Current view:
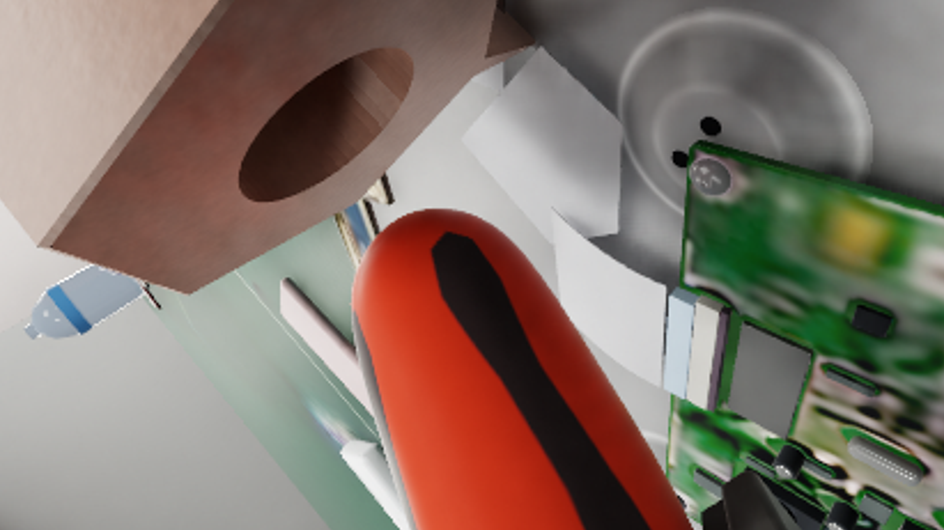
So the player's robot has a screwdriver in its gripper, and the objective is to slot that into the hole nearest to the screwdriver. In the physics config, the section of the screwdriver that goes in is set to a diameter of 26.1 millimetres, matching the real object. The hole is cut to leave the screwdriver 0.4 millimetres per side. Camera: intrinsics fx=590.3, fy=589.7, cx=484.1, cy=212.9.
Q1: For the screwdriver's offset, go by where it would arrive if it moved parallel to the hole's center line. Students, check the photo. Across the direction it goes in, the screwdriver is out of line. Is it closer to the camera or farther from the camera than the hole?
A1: Farther

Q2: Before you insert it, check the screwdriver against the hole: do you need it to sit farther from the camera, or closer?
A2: Closer

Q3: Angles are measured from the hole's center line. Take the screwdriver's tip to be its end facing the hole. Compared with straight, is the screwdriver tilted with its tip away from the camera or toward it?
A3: It's tilted with its tip away from the camera.

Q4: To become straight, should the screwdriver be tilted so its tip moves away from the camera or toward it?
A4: It should be tilted so its tip moves toward the camera.

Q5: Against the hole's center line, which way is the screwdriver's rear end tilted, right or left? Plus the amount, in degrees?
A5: left, 13°

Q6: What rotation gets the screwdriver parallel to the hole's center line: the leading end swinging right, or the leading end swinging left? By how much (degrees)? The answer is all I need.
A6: left, 13°
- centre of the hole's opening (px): [332, 129]
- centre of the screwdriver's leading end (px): [413, 235]
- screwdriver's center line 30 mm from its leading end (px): [505, 430]
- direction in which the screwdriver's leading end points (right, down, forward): [-0.41, -0.71, 0.56]
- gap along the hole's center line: 15 mm
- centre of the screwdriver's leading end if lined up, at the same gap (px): [411, 216]
